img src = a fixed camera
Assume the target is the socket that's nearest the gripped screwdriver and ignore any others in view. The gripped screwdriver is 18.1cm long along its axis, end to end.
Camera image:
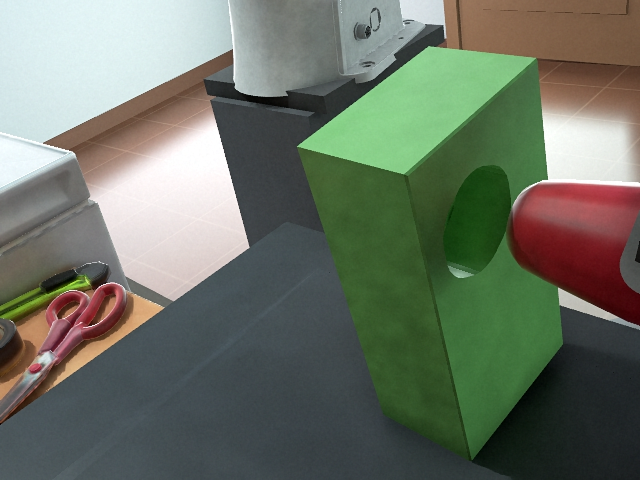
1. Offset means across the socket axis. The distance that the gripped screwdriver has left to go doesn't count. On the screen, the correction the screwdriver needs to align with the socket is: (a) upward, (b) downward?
(b) downward

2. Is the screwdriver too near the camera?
Yes
